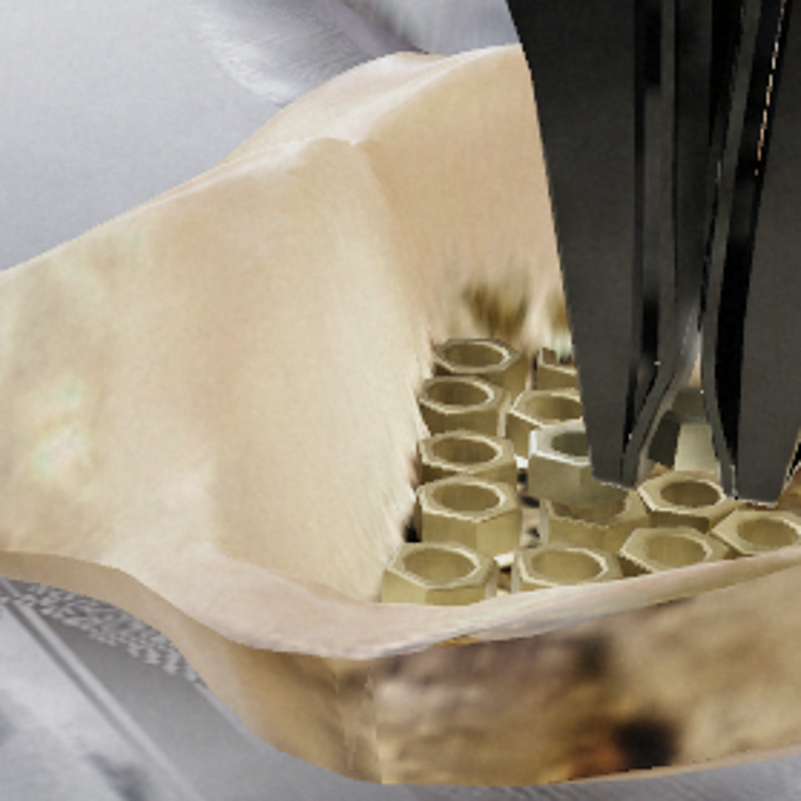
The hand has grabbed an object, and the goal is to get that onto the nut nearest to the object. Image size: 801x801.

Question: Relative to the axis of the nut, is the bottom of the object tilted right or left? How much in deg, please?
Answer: left, 3 degrees

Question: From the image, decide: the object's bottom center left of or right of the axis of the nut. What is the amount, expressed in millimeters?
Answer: right, 0.1 mm

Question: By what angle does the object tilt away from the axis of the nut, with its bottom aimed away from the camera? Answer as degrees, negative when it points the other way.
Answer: -3

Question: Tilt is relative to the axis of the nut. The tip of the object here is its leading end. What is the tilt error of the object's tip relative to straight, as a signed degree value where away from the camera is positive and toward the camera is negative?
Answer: -3°
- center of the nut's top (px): (675, 548)
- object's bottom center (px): (686, 452)
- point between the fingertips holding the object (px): (694, 435)
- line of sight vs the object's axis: 69 degrees
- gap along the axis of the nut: 8.2 mm
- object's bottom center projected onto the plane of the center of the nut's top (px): (675, 550)
